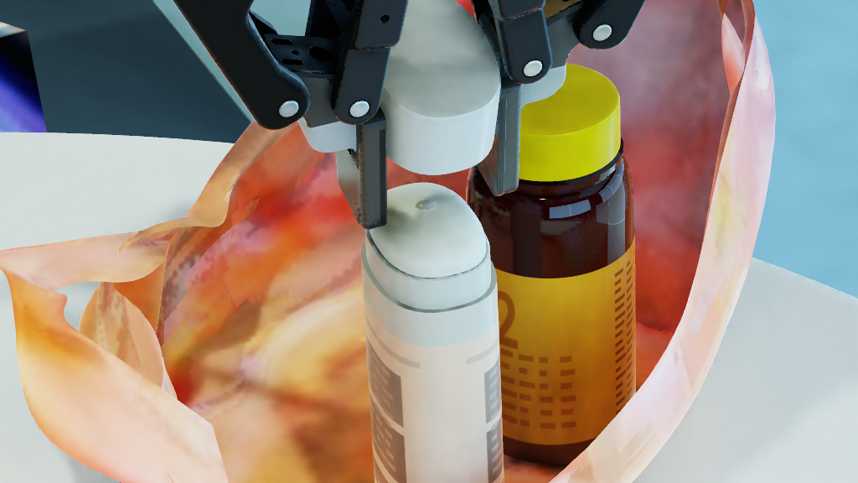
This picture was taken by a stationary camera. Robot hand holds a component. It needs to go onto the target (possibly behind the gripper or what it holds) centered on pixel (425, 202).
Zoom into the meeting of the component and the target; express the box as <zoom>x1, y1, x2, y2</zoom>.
<zoom>270, 0, 600, 330</zoom>
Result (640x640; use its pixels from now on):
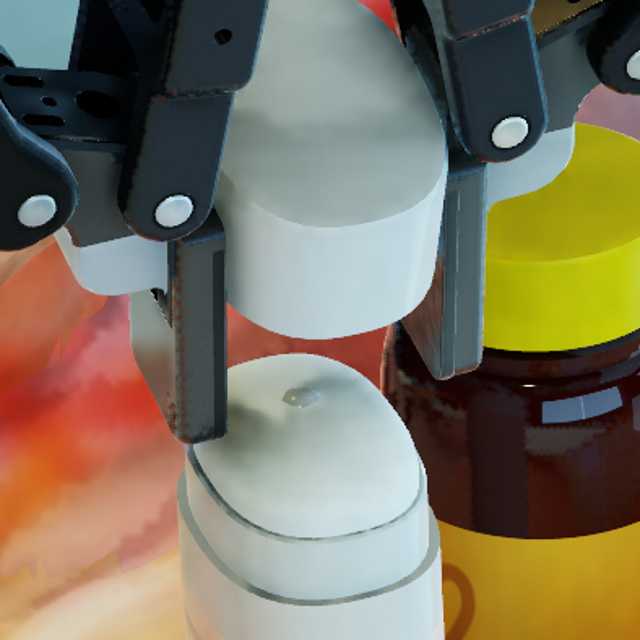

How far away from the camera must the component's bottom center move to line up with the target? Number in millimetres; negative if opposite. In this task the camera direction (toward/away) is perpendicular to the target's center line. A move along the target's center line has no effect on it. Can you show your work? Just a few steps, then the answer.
Bottom at [299, 212], target at [301, 393]
Gap along the axis ≈ 24.8 mm
Pushed straight on, it lands at [306, 375]
Its miss has a component of 17.7 px away from the camera
Scale that way ≈ 4.01 px/mm
Offset = 17.7 / 4.01 = 4.4 mm
Final answer: -4.4

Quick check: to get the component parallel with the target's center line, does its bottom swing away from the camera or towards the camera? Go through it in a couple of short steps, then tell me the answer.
If it were straight, the component would be seen about 60° from end-on
It's seen about 43° from end-on
Its rear end leans 60 - 43 = 17° towards the camera, so its bottom points away from the camera
Final answer: towards

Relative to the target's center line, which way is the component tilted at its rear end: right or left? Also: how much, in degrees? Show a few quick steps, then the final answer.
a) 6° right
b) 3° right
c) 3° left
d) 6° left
Bottom at [299, 212]
20 mm back along its center line: [310, 106]
If it were straight, that would be at [293, 77]
The difference has a component of 16.0 px right
At about 7.84 px/mm, that's 16.0 / 7.84 = 2.0 mm
Its rear end leans asin(2.0 / 20) = 6° that way, so its bottom points left
Final answer: a

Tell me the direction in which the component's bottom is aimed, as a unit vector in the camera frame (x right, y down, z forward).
[-0.07, 0.65, 0.76]

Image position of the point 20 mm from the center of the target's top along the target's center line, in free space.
[295, 262]
